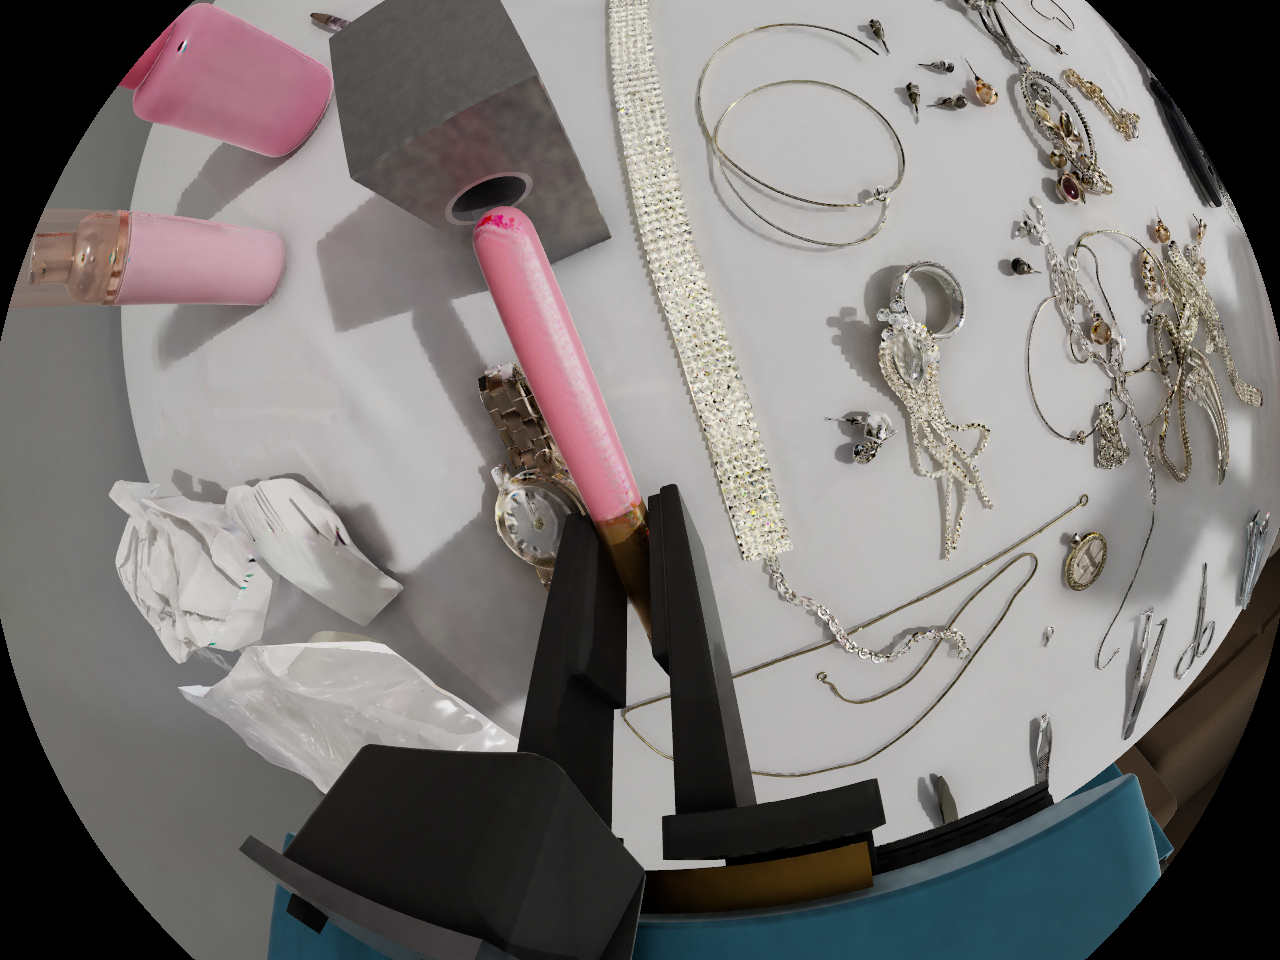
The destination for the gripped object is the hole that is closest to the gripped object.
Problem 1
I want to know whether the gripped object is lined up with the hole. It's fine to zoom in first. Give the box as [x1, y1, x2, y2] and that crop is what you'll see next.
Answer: [390, 100, 730, 440]
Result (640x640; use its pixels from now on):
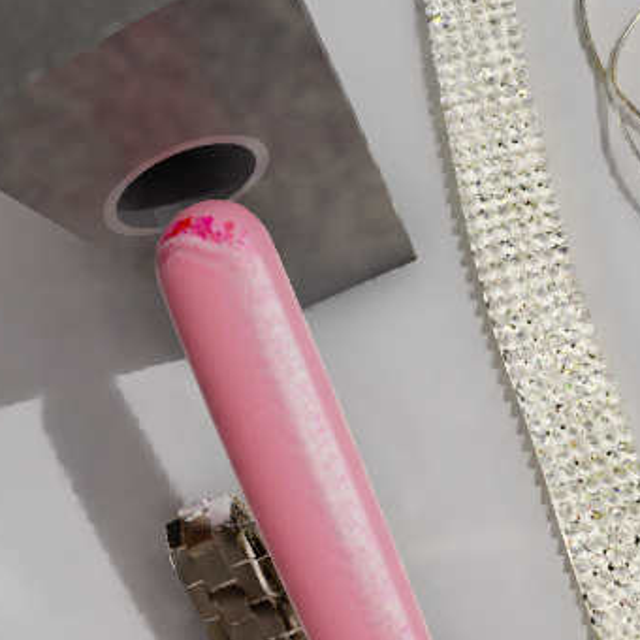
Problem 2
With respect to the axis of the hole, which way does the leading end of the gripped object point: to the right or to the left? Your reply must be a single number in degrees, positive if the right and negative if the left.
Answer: -1
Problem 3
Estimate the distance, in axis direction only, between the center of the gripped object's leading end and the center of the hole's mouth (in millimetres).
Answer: 0.9 mm
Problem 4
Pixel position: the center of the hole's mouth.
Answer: (185, 187)
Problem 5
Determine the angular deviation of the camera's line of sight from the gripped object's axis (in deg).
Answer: 73°
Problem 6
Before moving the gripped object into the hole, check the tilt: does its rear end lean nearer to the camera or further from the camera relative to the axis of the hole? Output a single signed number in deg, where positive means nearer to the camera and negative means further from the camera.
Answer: -12
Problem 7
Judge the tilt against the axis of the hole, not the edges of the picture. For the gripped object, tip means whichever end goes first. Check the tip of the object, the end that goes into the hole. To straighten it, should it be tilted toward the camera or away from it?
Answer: Away from it
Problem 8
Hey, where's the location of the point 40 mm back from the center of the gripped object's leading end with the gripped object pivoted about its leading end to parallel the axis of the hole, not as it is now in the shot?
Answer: (322, 536)
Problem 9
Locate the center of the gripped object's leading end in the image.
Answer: (192, 207)
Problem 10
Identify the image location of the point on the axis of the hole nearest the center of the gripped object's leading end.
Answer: (188, 193)
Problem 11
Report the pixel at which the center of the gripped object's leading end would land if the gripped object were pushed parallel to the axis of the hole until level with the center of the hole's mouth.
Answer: (190, 201)
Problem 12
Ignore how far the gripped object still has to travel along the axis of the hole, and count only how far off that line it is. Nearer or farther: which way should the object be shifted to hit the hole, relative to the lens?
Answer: Nearer
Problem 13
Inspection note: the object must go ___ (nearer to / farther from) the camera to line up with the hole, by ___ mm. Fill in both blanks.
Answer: Nearer to, 3.3 mm
